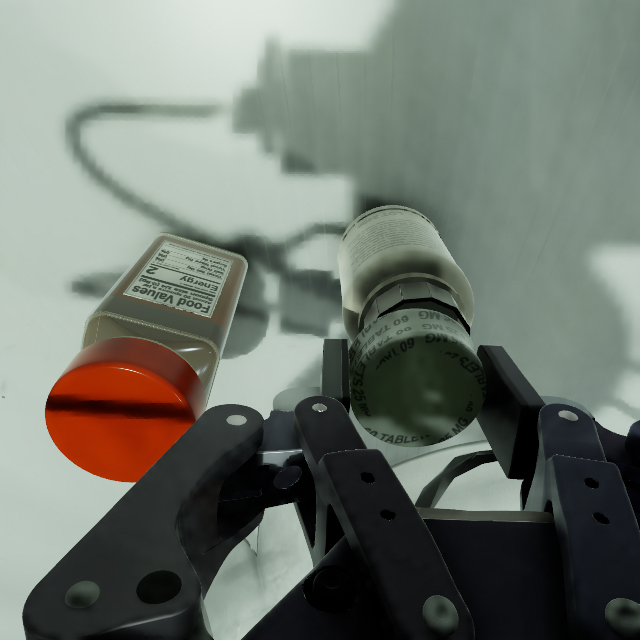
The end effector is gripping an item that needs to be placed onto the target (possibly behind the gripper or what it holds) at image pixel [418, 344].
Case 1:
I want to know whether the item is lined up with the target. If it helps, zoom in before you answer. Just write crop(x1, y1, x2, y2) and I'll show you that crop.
crop(280, 210, 540, 470)
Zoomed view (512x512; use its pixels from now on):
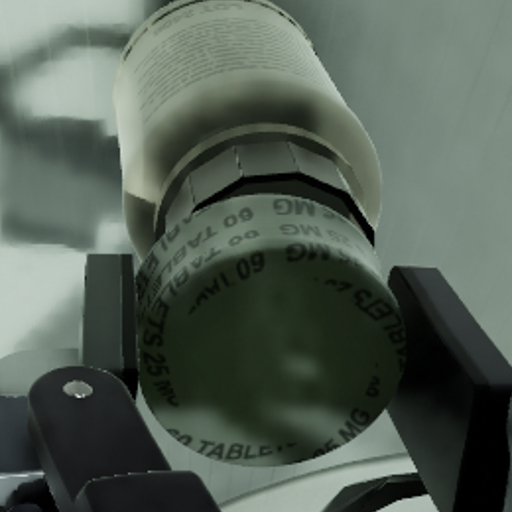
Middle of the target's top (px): (272, 265)
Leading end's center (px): (257, 308)
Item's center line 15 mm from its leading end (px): (272, 364)
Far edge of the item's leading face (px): (287, 405)
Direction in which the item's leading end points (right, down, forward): [0.00, -0.46, 0.89]
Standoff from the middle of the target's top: 10.4 mm
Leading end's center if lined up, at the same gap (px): (283, 298)
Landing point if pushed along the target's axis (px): (247, 274)
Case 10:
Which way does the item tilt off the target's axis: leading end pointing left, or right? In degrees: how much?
Right, 1°
